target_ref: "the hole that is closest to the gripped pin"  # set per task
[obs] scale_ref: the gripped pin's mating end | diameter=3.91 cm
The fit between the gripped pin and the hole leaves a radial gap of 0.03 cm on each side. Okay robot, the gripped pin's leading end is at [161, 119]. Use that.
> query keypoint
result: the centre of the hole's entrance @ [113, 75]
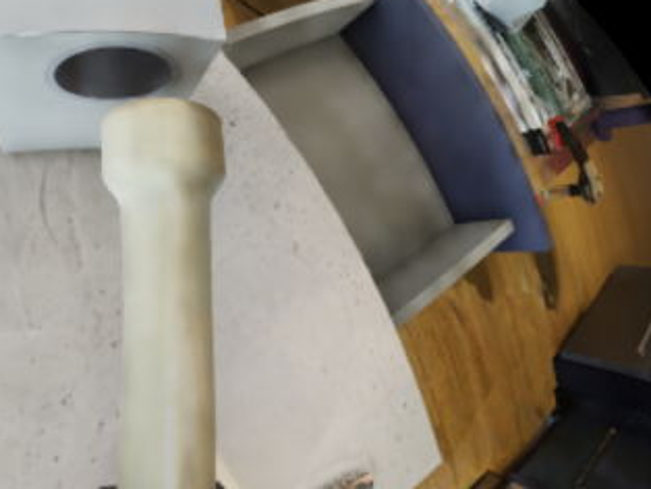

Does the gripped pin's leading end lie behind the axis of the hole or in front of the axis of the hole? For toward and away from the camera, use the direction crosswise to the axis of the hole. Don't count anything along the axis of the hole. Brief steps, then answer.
Leading end at [161, 119], hole at [113, 75]
Gap along the axis ≈ 19.8 mm
Pushed straight in, it lands at [157, 70]
Its miss has a component of 3.6 px toward the viewer
Scale that way ≈ 1.33 px/mm
Offset = 3.6 / 1.33 = 2.7 mm
Answer: In front
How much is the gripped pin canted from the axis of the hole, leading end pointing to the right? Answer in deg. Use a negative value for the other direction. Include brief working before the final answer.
Leading end at [161, 119]
50 mm back along its center line: [167, 263]
If it were straight, that would be at [169, 263]
The difference has a component of 1.7 px to the left
At about 3.18 px/mm, that's 1.7 / 3.18 = 0.5 mm
Its rear end leans asin(0.5 / 50) = 1° that way, so its leading end points to the right
Answer: 1
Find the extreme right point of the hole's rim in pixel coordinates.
[172, 73]
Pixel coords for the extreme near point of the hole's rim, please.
[108, 46]
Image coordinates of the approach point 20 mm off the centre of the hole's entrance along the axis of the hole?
[116, 124]
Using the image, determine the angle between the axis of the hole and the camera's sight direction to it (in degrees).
60
